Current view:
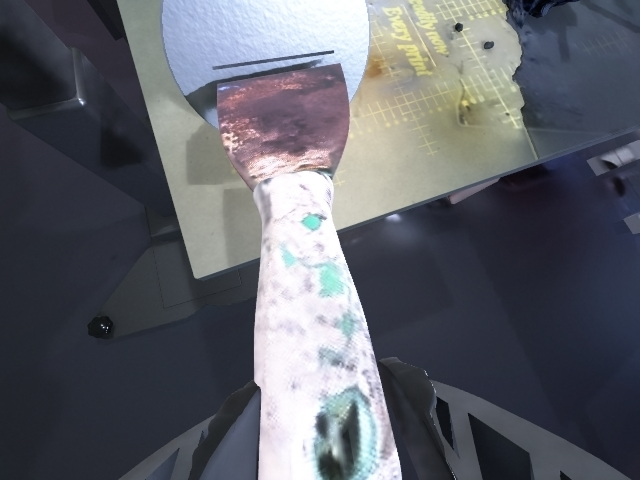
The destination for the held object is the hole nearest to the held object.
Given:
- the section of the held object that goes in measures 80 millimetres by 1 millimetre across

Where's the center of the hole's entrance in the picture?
(274, 59)
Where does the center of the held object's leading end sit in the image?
(279, 74)
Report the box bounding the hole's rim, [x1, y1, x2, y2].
[212, 50, 334, 69]
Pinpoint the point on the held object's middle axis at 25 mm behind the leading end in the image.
(281, 93)
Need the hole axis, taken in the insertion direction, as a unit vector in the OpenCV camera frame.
[-0.24, -0.79, 0.57]
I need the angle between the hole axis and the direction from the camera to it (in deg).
22
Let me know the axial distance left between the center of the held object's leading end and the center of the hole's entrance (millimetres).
13
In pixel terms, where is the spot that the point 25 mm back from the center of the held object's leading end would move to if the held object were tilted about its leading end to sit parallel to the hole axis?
(285, 92)
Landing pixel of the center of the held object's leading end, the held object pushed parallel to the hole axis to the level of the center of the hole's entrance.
(276, 65)
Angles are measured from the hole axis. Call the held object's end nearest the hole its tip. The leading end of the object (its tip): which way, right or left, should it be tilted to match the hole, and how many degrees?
Left, 5°
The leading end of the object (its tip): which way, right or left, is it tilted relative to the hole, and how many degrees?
Right, 5°
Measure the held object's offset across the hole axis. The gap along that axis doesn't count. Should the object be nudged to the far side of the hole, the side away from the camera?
No
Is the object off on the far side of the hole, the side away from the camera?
Yes
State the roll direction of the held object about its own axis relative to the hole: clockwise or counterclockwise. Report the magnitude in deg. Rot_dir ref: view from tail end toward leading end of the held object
4° counterclockwise
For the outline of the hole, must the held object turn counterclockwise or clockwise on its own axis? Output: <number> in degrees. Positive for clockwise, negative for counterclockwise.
4
